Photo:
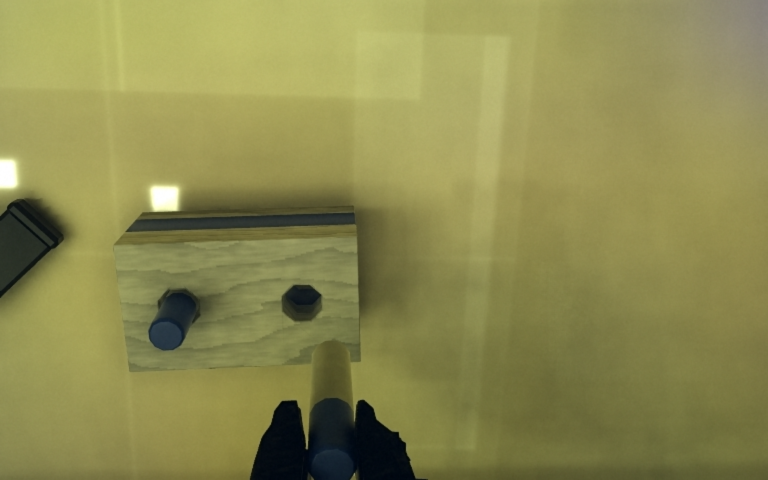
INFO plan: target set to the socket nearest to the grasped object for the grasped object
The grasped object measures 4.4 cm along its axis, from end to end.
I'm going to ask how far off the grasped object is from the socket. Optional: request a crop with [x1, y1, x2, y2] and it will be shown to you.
[210, 230, 410, 430]
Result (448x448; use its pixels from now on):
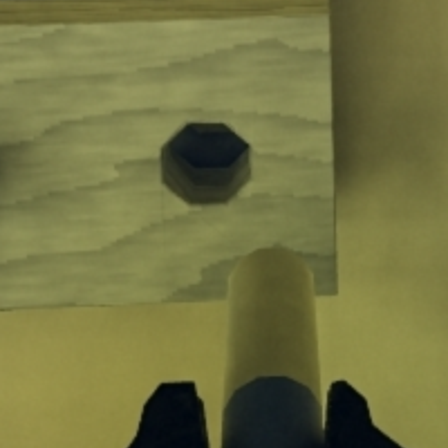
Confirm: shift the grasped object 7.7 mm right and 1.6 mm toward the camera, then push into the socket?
No. That move goes the wrong way. Shift the grasped object 7.7 mm left and 1.6 mm toward the camera. Then push it straight in.
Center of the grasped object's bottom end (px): (271, 285)
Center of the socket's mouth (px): (206, 164)
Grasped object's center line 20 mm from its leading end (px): (272, 381)
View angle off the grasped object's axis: 26°
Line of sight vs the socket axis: 23°
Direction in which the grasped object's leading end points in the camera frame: [-0.07, -0.29, 0.95]
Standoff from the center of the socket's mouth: 27.8 mm
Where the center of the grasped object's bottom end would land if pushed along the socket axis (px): (271, 179)
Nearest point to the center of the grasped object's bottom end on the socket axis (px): (196, 268)
